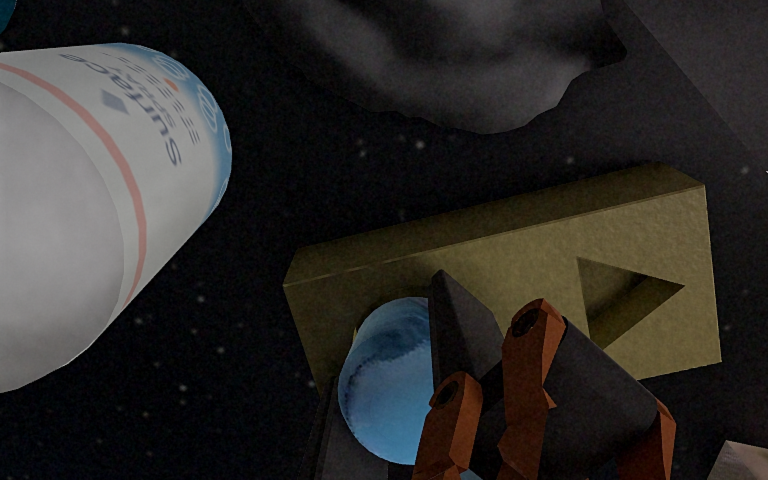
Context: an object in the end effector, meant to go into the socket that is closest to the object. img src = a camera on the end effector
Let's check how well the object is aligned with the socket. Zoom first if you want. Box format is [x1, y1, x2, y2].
[330, 250, 560, 480]
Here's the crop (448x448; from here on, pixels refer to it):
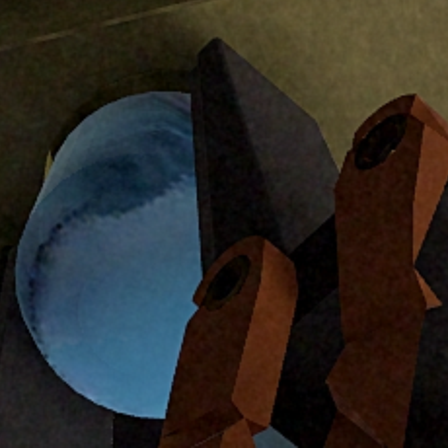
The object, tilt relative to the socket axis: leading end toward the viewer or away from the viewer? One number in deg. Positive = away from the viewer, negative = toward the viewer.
6
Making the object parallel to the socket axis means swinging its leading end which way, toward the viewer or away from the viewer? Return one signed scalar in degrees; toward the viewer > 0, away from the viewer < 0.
6
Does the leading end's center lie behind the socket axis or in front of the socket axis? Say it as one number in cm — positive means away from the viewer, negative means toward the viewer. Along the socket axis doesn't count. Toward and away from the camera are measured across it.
-0.01
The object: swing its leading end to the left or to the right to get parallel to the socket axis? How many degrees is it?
left, 7 degrees
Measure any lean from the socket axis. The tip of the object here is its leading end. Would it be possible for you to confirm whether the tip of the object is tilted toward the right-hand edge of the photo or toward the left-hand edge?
It is tilted toward the right-hand edge.
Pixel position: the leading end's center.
[168, 210]
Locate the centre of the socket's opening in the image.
[170, 186]
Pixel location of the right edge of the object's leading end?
[295, 206]
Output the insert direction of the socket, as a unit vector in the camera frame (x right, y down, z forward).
[0.01, -0.33, 0.94]
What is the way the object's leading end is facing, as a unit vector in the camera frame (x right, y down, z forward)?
[0.13, -0.24, 0.96]
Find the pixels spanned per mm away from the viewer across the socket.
5.5
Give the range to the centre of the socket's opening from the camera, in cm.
20.0 cm
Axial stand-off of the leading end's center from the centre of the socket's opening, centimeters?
0.76 cm
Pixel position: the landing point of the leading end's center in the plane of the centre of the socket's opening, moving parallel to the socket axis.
[166, 186]
